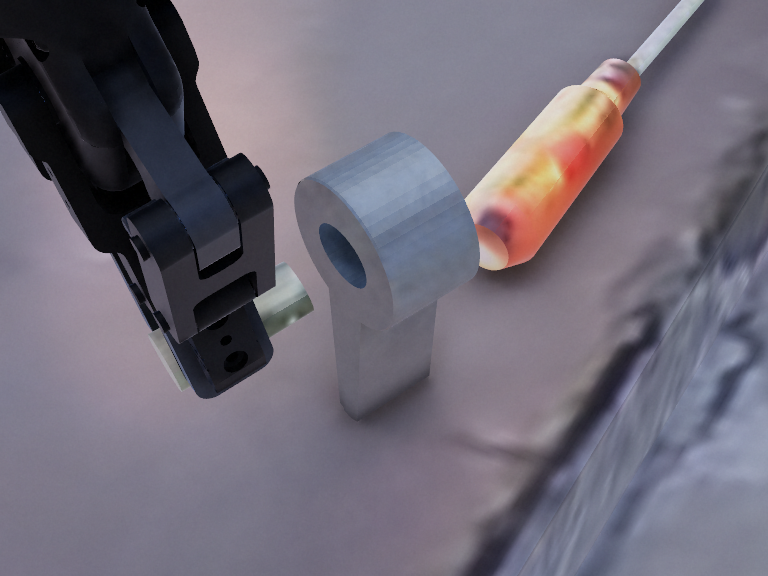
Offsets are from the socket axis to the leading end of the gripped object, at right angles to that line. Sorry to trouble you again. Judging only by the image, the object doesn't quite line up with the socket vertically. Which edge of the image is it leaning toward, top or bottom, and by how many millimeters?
Bottom, 1.2 mm
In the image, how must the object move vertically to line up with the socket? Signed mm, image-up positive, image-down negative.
+1.2 mm
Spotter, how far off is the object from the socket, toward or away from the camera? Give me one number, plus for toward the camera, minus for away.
-1.4 mm
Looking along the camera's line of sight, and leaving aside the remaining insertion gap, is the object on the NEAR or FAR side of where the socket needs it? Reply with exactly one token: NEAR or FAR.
FAR
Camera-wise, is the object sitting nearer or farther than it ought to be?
farther
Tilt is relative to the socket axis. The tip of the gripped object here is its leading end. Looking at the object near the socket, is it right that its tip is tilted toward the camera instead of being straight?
Yes
